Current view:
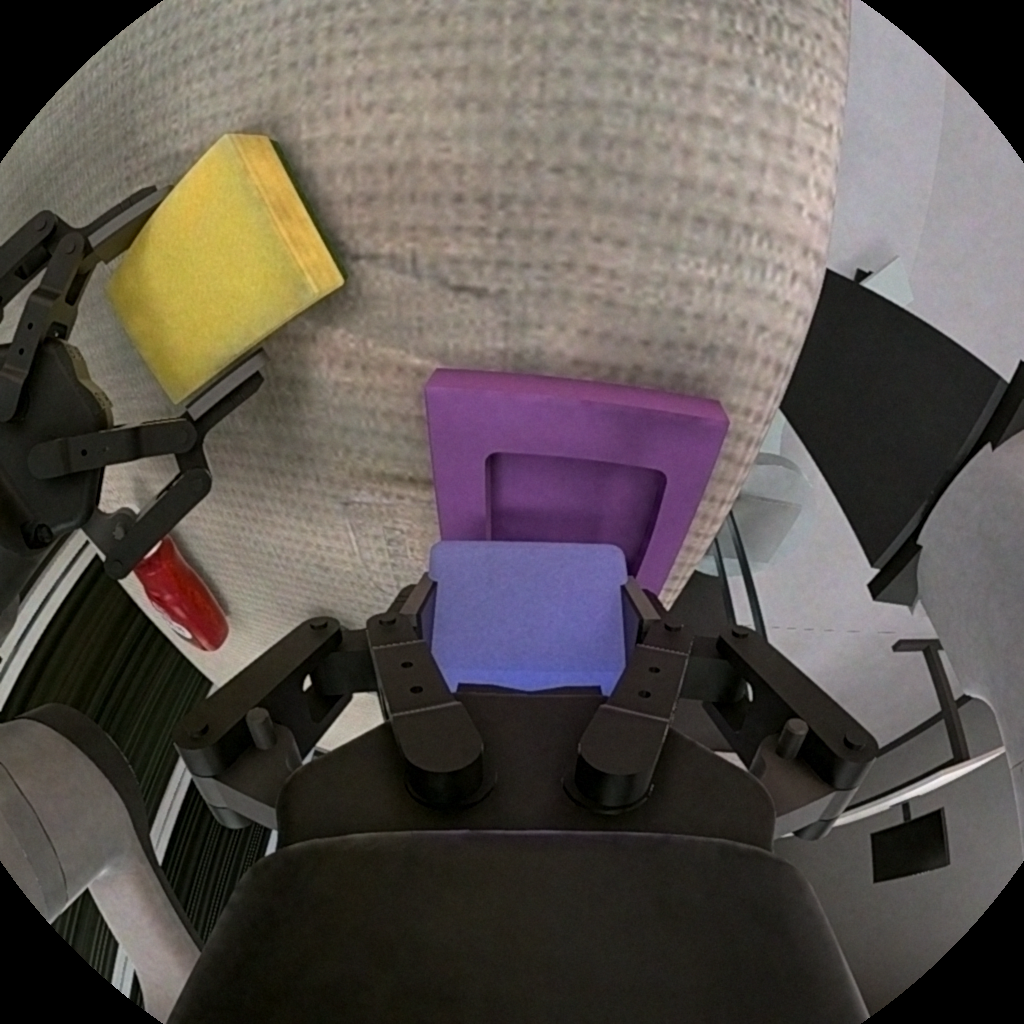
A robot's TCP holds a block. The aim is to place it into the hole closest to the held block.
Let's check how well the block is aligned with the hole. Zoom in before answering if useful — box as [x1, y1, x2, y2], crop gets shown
[420, 360, 800, 740]
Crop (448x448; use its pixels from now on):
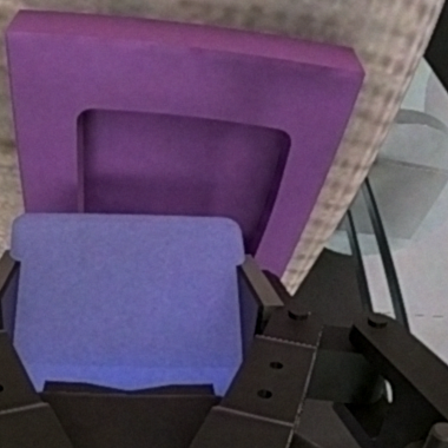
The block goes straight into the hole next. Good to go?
No. Swing the block's rear end 6 deg left and 18 deg to the near side, pivoting on its leading end. Shift the block 15.7 mm right and 12.4 mm to the near side. Then push it straight in.
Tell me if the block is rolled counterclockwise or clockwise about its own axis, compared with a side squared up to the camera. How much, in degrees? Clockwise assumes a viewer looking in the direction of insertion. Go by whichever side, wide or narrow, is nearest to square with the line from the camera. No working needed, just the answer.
1 deg clockwise
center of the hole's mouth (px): (176,196)
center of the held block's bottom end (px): (126,253)
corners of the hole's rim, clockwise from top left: (75,103), (300,130), (251,267), (78,247)
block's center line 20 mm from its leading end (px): (124,307)
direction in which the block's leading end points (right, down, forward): [0.04, -0.87, 0.49]
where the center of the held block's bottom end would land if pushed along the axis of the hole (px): (131,215)
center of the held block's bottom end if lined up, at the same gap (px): (174,235)
